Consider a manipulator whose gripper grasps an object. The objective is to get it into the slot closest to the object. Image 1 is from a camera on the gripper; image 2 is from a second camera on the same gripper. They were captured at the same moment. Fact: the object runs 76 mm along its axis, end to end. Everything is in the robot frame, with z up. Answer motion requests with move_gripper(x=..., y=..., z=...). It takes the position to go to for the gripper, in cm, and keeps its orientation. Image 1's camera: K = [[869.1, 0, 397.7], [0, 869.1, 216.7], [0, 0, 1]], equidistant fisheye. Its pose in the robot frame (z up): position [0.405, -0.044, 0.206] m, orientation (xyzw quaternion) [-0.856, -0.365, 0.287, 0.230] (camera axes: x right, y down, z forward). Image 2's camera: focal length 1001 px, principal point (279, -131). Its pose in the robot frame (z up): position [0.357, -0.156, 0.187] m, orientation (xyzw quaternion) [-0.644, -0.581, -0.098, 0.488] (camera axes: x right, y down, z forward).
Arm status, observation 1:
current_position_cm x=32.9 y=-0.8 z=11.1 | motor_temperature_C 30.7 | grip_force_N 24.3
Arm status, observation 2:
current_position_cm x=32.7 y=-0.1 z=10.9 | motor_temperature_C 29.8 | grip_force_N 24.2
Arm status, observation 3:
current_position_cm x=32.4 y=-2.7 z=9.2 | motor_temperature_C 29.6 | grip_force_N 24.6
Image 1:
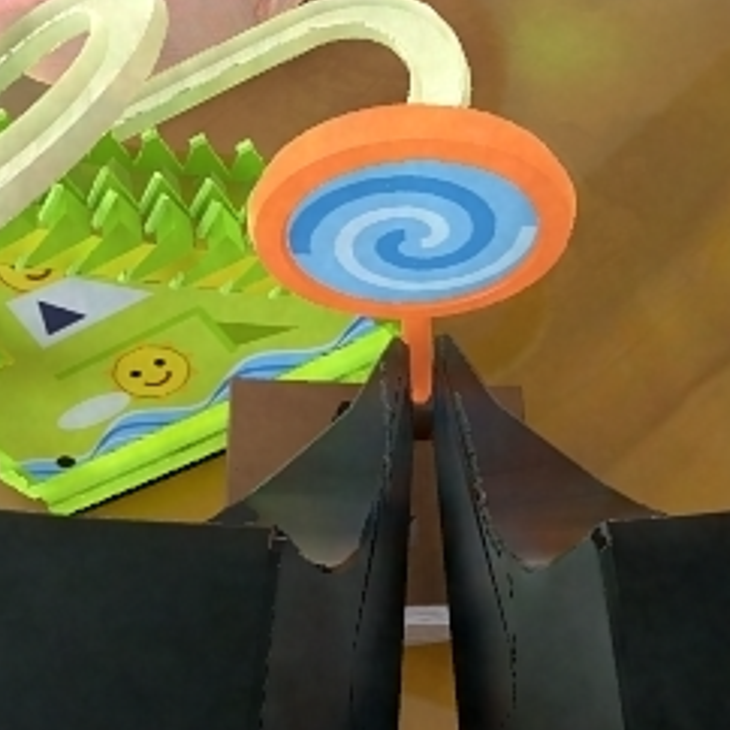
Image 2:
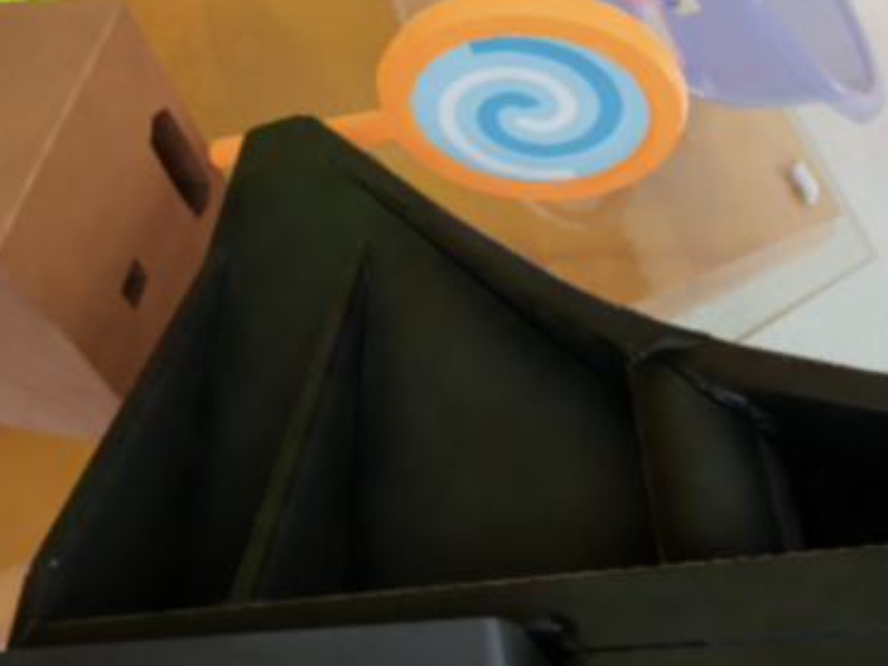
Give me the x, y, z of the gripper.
x=32.4 y=-2.7 z=9.2

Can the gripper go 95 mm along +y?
move_gripper(x=32.4, y=6.8, z=9.2)

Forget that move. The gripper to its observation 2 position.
move_gripper(x=32.7, y=-0.1, z=10.9)
